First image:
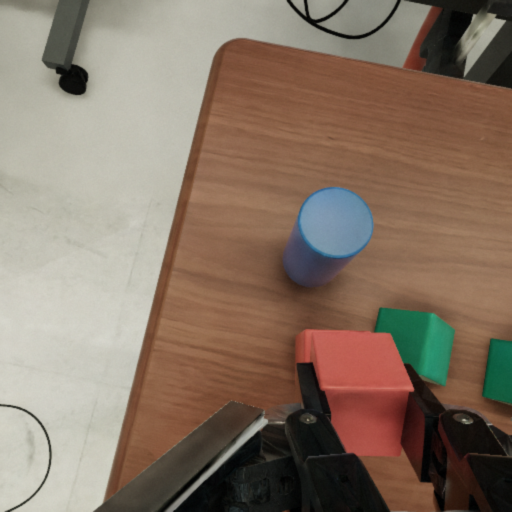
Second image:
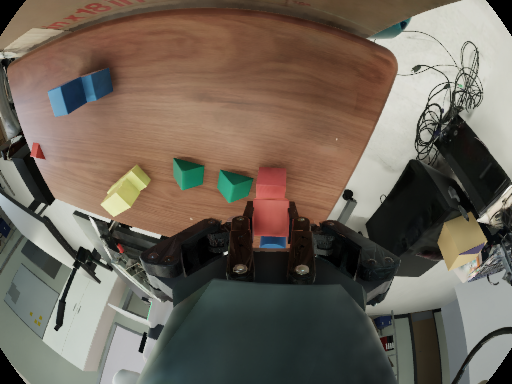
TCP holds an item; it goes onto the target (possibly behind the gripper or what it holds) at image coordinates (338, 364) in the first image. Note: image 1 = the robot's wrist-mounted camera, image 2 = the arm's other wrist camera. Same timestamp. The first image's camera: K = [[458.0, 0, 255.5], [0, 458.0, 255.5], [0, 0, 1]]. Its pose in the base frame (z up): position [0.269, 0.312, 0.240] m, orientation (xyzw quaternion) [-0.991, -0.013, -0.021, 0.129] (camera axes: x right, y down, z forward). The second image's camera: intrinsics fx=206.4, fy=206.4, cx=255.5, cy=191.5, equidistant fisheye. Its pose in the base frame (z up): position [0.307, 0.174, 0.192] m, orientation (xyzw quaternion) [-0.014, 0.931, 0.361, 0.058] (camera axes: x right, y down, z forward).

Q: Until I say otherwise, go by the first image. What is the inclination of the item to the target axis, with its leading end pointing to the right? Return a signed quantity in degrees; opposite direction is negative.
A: +3
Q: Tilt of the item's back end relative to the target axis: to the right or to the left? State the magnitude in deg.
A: left, 3°
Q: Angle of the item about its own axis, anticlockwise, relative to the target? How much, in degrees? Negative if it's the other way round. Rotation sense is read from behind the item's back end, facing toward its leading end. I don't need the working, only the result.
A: +1
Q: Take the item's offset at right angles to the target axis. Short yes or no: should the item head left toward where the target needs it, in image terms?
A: No
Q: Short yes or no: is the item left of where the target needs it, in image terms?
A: Yes
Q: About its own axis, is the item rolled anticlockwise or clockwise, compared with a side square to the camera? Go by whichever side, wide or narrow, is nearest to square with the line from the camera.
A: clockwise
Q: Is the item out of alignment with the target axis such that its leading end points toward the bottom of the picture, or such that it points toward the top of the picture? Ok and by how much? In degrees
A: up, 41°
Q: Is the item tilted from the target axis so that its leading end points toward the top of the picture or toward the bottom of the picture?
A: up
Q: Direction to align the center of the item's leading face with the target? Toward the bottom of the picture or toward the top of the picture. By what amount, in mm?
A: up, 0.3 mm
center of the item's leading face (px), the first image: (347, 363)
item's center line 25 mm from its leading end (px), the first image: (359, 413)
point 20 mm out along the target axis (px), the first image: (350, 363)
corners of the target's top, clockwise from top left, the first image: (304, 328), (371, 330), (374, 402), (304, 400)
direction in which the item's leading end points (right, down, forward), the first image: [0.02, -0.43, 0.90]
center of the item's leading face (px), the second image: (270, 213)
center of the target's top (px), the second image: (270, 196)
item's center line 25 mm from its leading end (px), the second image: (271, 217)
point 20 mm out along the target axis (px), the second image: (268, 211)
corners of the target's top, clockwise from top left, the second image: (255, 184), (286, 186), (283, 207), (256, 205)
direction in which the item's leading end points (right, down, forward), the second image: [0.06, -0.03, 1.00]
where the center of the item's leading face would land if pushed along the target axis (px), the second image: (272, 196)
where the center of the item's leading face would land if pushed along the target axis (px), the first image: (334, 365)
